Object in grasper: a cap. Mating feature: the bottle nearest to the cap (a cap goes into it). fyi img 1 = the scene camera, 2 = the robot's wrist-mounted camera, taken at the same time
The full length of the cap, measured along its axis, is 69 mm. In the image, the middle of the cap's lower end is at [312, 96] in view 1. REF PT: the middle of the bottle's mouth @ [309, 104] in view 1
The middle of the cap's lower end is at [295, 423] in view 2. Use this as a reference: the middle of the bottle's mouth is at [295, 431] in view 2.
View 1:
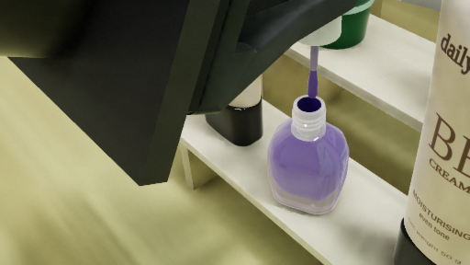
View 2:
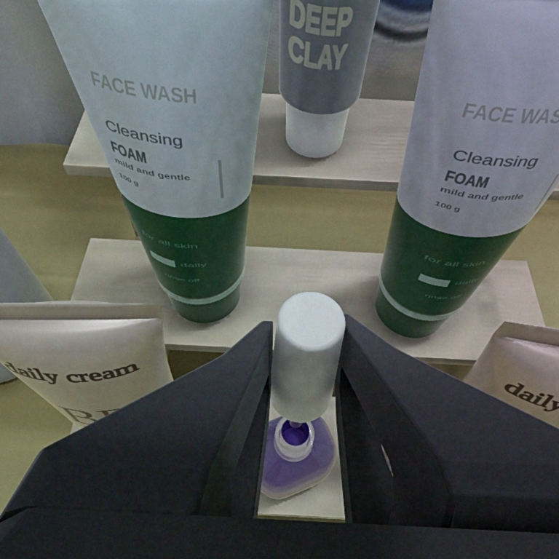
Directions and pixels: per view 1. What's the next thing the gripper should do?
It's lined up and straight, so slide it straight in.
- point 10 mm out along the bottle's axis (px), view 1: [309, 83]
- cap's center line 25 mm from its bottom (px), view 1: [315, 39]
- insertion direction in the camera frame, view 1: [0.07, 0.73, 0.68]
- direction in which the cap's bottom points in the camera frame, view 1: [0.06, 0.74, 0.67]
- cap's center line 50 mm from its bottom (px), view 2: [305, 357]
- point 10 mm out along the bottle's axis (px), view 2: [297, 422]
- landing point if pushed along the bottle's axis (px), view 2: [294, 425]
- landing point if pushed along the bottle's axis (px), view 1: [312, 101]
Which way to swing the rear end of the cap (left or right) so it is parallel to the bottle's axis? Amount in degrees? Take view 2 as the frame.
right, 1°
